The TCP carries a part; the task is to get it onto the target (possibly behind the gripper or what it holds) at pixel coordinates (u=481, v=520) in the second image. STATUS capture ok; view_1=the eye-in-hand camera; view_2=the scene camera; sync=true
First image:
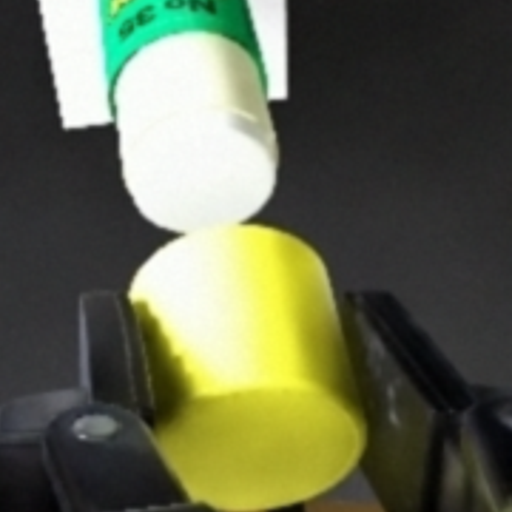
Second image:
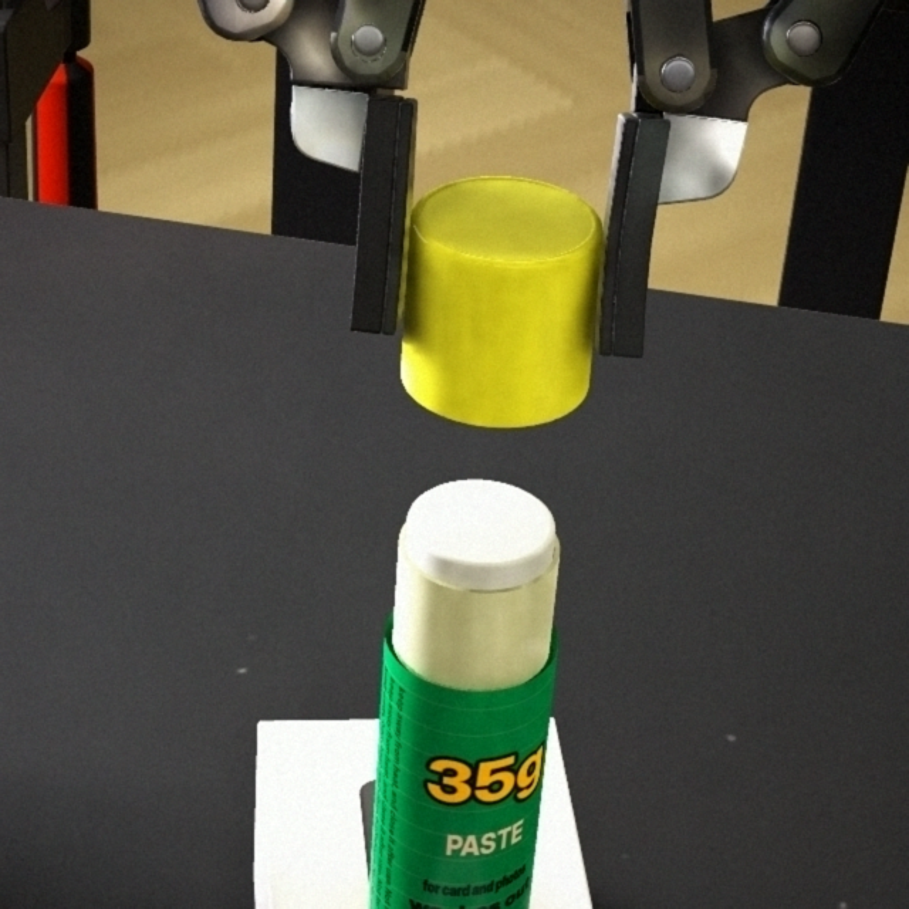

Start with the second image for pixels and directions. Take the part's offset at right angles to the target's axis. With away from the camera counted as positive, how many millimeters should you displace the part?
-1.7 mm
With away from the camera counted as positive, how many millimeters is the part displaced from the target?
1.7 mm
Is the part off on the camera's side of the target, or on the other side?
the other side
